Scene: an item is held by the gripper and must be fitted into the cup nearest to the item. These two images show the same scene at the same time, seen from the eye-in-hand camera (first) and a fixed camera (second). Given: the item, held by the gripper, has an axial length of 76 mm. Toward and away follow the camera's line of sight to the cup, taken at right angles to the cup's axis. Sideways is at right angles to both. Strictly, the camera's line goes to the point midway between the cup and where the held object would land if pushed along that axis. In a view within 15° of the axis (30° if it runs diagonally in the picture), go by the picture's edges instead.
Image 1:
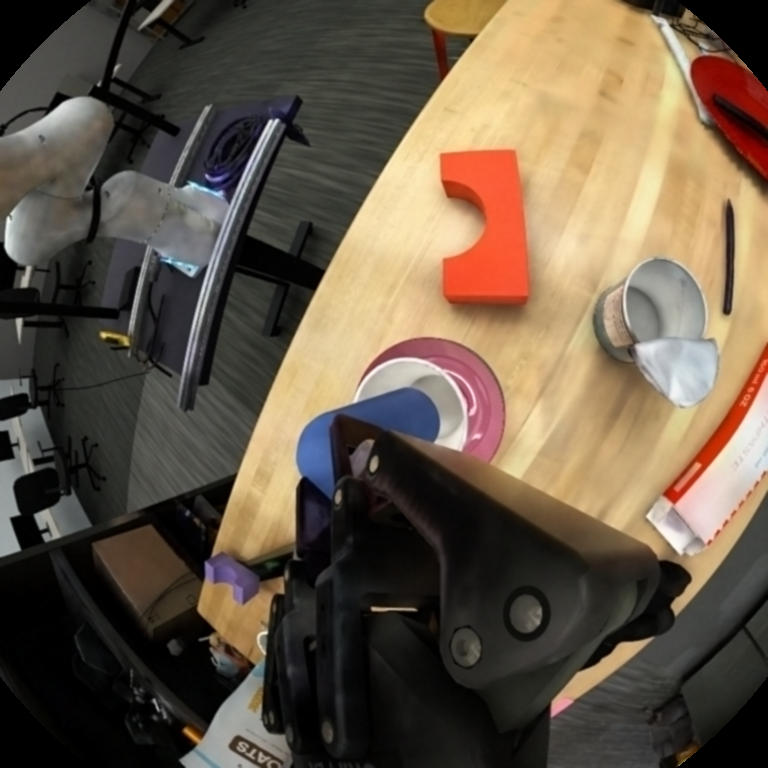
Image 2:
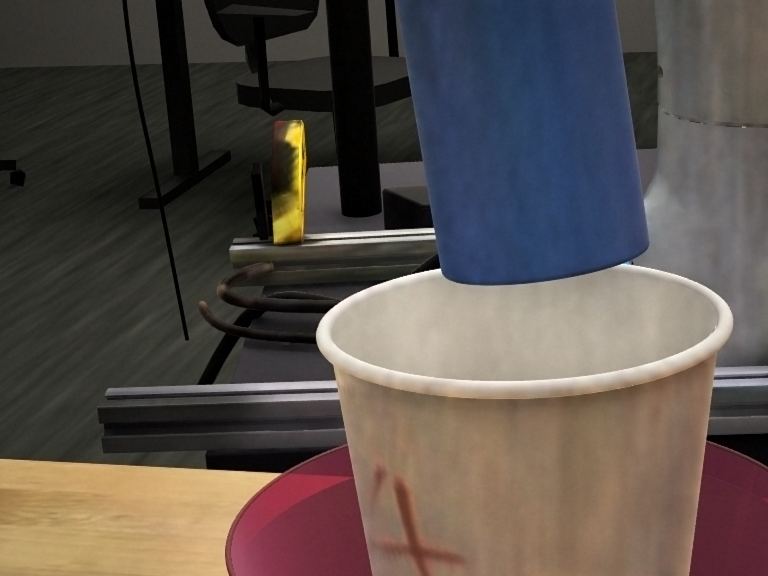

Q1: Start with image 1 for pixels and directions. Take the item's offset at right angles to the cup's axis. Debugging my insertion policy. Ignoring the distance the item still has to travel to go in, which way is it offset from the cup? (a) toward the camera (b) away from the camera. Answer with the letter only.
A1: a
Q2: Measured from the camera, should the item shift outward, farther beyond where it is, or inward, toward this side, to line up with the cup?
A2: Outward
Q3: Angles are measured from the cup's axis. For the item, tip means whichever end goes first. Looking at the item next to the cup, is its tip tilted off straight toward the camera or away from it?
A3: Its tip is tilted off toward the camera.
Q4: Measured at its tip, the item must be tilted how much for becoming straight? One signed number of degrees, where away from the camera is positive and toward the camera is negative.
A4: +8°
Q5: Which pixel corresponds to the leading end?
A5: (408, 420)
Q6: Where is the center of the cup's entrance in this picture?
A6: (406, 422)
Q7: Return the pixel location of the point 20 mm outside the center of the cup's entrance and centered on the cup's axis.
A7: (396, 428)
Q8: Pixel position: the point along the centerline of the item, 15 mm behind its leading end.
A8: (398, 426)
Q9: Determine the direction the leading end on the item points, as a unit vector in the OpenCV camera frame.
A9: [0.45, -0.11, 0.88]
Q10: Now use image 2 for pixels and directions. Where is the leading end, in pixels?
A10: (545, 261)
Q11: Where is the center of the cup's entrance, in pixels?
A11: (522, 314)
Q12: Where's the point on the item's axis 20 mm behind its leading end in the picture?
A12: (531, 158)
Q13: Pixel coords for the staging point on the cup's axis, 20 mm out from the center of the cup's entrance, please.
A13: (519, 216)
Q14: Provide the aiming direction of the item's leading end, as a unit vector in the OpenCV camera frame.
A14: [0.15, 0.97, 0.20]
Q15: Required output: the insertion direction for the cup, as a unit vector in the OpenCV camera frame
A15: [0.05, 0.95, 0.30]
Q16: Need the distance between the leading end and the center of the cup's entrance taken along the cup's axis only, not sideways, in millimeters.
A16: 11.8
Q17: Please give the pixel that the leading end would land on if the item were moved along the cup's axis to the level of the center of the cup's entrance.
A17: (547, 319)
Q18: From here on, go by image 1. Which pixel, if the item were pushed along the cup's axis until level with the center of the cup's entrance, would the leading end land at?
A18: (413, 417)
